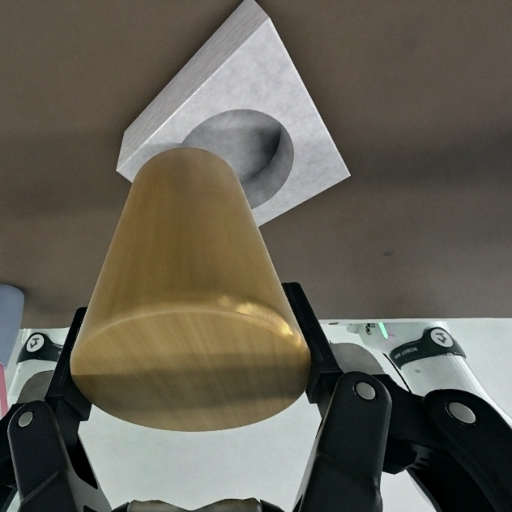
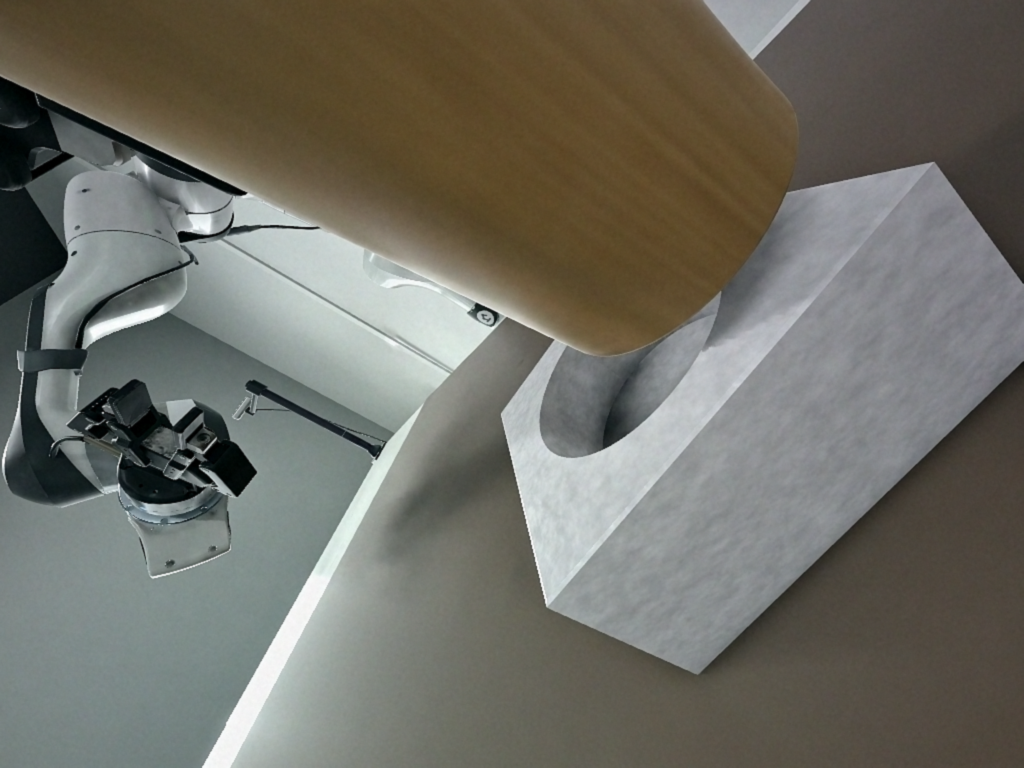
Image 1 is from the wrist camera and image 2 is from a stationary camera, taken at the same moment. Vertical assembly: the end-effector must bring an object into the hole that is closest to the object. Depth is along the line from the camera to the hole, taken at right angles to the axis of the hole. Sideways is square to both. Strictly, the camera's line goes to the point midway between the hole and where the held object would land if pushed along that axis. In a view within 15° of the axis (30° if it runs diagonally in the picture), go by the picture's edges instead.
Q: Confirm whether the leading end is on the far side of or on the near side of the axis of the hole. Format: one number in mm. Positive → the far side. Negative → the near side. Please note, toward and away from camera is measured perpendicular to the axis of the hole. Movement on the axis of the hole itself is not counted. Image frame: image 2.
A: -9

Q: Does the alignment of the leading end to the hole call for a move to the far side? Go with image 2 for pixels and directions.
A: yes

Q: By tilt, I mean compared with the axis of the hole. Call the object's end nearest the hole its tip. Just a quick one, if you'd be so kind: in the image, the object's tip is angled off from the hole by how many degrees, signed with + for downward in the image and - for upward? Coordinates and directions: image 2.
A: -6.2°

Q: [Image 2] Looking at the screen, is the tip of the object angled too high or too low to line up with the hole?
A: Too high

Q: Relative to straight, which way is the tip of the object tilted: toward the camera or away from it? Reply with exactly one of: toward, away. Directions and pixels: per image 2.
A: away

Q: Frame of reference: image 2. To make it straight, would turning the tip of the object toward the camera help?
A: Yes

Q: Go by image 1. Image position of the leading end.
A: (185, 204)

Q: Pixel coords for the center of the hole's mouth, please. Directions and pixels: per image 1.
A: (232, 171)

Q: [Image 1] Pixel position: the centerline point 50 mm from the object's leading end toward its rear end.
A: (186, 245)

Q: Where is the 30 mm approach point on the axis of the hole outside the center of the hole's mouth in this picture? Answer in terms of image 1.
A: (238, 198)

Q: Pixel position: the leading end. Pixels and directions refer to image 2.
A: (645, 232)

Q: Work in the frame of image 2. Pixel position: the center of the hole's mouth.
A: (611, 351)

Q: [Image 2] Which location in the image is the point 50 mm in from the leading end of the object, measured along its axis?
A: (501, 128)

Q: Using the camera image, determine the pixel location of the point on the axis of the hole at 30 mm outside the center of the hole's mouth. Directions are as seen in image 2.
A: (547, 304)

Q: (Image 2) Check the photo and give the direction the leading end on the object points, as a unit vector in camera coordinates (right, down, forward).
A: [0.85, 0.33, 0.42]

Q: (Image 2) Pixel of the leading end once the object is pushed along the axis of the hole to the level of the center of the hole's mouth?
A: (694, 275)

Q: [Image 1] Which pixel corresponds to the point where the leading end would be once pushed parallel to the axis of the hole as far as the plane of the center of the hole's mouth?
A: (185, 185)

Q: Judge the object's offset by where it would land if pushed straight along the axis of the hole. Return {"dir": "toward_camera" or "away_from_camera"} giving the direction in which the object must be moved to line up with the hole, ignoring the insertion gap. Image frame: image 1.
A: {"dir": "toward_camera"}

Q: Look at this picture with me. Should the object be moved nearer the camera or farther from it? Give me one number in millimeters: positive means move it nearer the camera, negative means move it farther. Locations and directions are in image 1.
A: +5 mm
